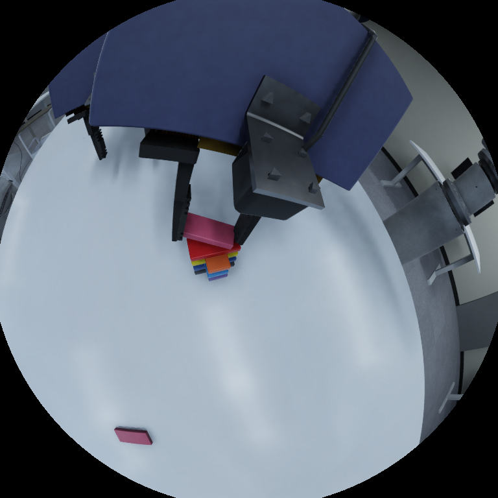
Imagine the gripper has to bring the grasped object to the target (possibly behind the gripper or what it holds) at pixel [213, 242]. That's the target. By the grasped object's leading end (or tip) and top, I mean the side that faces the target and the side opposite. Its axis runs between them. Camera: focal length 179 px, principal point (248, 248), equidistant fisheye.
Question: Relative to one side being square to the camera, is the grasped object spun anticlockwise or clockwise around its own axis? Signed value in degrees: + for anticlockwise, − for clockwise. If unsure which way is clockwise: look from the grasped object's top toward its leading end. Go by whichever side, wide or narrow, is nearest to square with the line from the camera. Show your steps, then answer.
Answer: Across its leading end, its midline runs from (180, 225) to (231, 239)
Square to the camera, that would run from (182, 221) to (230, 244)
So it's rolled about 12° anticlockwise
Final answer: 12
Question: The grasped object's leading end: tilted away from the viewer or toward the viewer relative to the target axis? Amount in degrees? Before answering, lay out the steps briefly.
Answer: Leading end at (206, 232)
10 mm back along its center line: (209, 225)
If it were straight, that would be at (206, 226)
The difference has a component of 0.9 px away from the viewer
At about 1.16 px/mm, that's 0.9 / 1.16 = 0.8 mm
Its top leans asin(0.8 / 10) = 5° that way, so its leading end points toward the viewer
Final answer: 5° toward
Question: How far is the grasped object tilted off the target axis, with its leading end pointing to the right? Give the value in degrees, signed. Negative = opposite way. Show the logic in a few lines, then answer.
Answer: Leading end at (206, 232)
10 mm back along its center line: (209, 225)
If it were straight, that would be at (206, 226)
The difference has a component of 3.3 px to the right
At about 1.32 px/mm, that's 3.3 / 1.32 = 2.5 mm
Its top leans asin(2.5 / 10) = 14° that way, so its leading end points to the left
Final answer: -14
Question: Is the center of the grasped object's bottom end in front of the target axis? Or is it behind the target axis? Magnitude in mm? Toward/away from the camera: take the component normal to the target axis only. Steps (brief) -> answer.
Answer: Leading end at (206, 232), target at (213, 242)
Gap along the axis ≈ 7.6 mm
Pushed straight on, it lands at (206, 236)
Its miss has a component of 6.0 px away from the viewer
Scale that way ≈ 1.09 px/mm
Offset = 6.0 / 1.09 = 5.5 mm
Final answer: 5.5 mm behind
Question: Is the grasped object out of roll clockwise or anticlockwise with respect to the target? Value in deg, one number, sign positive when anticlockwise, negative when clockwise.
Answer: -22
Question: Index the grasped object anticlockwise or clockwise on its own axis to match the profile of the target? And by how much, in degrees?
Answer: 22° anticlockwise
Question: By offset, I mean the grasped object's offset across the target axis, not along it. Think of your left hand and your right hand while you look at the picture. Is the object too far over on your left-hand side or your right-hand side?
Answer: It's too far over on the left-hand side.
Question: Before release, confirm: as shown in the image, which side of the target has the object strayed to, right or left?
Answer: Left
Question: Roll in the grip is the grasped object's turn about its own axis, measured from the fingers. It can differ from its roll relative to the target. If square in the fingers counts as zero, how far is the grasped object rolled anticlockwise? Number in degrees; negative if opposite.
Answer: -13
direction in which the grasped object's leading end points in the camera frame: [-0.43, 0.43, 0.79]
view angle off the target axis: 24°
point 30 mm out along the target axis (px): (214, 224)
